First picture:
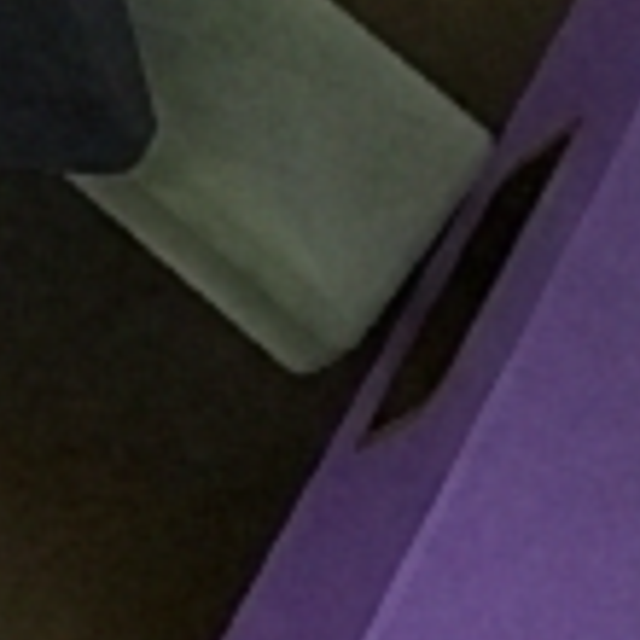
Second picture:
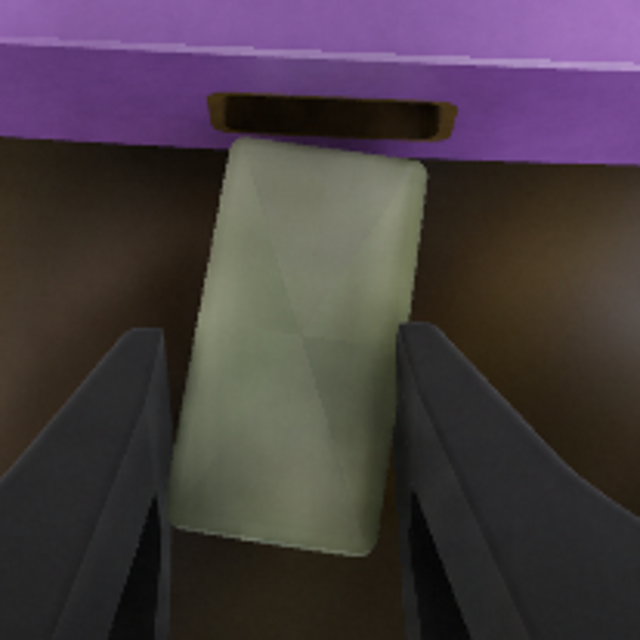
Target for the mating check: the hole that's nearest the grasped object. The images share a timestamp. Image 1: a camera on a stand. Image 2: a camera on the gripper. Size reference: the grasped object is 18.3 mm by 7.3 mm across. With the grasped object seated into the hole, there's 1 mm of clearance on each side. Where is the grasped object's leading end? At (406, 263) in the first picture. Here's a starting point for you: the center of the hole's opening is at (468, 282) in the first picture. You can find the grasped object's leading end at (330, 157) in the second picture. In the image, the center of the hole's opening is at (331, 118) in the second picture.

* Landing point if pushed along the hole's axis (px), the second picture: (331, 126)
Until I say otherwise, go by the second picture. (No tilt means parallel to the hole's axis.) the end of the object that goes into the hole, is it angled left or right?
right
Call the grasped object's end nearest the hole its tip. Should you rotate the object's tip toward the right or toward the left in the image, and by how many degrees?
Toward the left, 5.8°
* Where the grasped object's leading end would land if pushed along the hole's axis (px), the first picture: (450, 294)
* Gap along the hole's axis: 3.1 mm
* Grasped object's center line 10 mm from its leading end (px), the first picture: (275, 152)
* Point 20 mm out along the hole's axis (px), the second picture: (321, 328)
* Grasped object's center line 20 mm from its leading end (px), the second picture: (297, 365)
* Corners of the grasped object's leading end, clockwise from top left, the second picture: (231, 129), (430, 157), (423, 183), (235, 157)
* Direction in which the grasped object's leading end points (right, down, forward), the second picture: [0.17, -0.87, 0.46]
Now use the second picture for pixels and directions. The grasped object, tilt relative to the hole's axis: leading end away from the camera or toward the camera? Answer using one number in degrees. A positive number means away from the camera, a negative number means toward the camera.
0.9
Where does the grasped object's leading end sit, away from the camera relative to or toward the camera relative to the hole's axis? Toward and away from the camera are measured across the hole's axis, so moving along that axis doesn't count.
Away
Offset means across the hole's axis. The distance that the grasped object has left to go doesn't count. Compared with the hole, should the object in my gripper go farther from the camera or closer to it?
It should go closer to the camera.
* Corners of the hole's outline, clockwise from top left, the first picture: (501, 180), (577, 126), (432, 399), (359, 440)
